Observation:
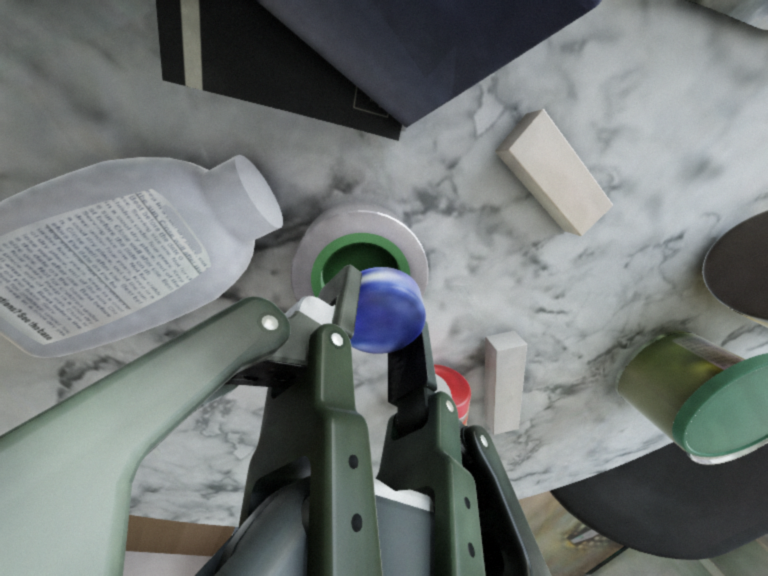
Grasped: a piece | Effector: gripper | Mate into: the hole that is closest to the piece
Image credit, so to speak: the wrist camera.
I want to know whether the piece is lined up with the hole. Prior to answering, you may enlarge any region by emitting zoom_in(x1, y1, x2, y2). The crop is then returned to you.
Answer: zoom_in(310, 200, 490, 380)
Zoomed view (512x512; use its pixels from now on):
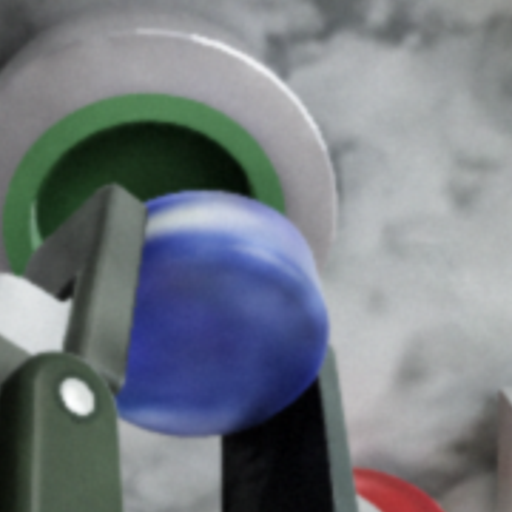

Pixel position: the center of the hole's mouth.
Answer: (147, 230)

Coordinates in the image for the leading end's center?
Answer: (198, 289)

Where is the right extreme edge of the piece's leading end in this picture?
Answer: (315, 273)

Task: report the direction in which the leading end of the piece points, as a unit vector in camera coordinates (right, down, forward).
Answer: [-0.06, -0.56, 0.83]

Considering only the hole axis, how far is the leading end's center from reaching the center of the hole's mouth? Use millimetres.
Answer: 19.7 mm

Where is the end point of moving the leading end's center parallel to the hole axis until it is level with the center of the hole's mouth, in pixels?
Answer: (186, 241)

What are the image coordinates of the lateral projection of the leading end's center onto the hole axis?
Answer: (154, 278)

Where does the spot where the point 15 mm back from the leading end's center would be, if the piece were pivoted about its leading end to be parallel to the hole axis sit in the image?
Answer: (210, 337)

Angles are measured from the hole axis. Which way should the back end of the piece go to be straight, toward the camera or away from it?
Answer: Toward the camera, by 8.3°.

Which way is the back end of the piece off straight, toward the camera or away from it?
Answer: Away from the camera, by 8.3°.

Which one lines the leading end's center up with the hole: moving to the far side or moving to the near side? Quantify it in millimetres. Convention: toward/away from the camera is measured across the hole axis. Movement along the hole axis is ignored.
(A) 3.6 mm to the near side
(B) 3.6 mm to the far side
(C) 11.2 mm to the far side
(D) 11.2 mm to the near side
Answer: A

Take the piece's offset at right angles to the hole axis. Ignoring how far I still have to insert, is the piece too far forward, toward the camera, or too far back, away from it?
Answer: It's too far back.

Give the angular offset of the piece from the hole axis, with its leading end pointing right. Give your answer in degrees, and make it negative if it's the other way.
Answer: 5.0

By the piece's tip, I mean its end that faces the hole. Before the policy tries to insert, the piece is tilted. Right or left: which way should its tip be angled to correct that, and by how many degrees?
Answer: Left, 5.0 degrees

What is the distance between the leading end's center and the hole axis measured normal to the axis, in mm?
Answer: 7.8 mm
